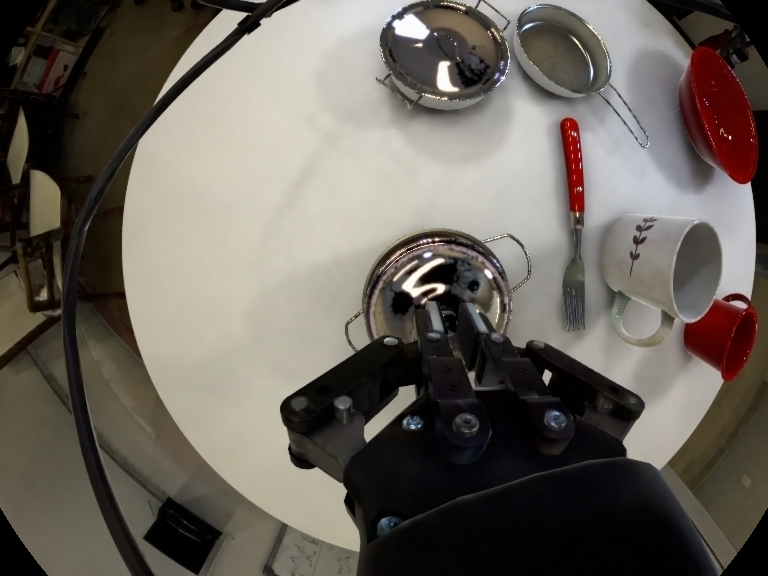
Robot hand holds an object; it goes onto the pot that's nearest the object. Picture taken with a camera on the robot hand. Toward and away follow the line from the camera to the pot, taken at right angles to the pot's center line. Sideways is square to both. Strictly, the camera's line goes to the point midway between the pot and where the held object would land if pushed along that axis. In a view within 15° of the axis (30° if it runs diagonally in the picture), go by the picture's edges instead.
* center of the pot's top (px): (438,305)
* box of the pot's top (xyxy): [362, 229, 510, 372]
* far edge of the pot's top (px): (461,367)
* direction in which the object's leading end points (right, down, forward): [0.02, -0.24, 0.97]
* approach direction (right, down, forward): [0.06, -0.23, 0.97]
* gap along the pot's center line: 4.4 mm
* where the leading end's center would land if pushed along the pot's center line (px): (439,312)
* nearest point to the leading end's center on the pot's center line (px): (438,307)
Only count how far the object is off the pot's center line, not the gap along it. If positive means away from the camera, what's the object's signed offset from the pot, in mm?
+5.1 mm
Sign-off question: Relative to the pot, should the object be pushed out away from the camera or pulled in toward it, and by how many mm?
In toward the camera, 5.1 mm
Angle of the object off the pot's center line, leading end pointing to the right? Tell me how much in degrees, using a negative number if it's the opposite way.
-2
